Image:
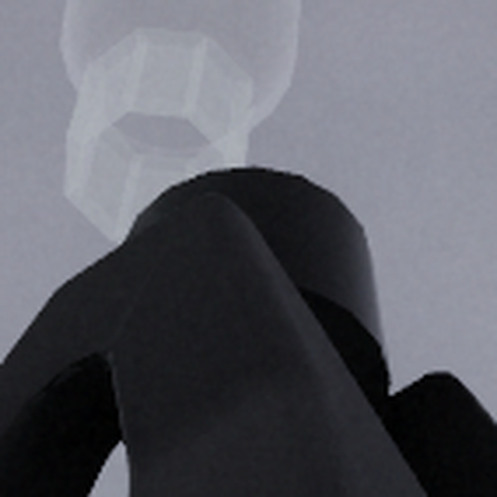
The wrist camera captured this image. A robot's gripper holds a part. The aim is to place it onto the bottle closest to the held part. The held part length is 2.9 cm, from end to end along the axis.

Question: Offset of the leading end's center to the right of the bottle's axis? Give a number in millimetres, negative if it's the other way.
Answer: 8
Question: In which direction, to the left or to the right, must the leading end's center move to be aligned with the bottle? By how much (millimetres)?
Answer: Left, 8 mm
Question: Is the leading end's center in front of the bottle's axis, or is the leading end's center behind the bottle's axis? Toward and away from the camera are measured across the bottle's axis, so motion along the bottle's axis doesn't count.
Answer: Behind
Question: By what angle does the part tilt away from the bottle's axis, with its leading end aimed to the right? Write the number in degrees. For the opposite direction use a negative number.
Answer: -4
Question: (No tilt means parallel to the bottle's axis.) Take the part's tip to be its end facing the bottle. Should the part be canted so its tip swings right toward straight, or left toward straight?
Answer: Right
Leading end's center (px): (245, 272)
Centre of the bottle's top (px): (152, 174)
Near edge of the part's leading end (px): (263, 164)
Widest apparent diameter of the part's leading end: 257 px
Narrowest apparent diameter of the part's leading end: 206 px
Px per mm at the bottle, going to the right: 13.5
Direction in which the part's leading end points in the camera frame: [-0.04, -0.47, 0.88]
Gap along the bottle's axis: 7 mm
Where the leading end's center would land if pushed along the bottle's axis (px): (251, 217)
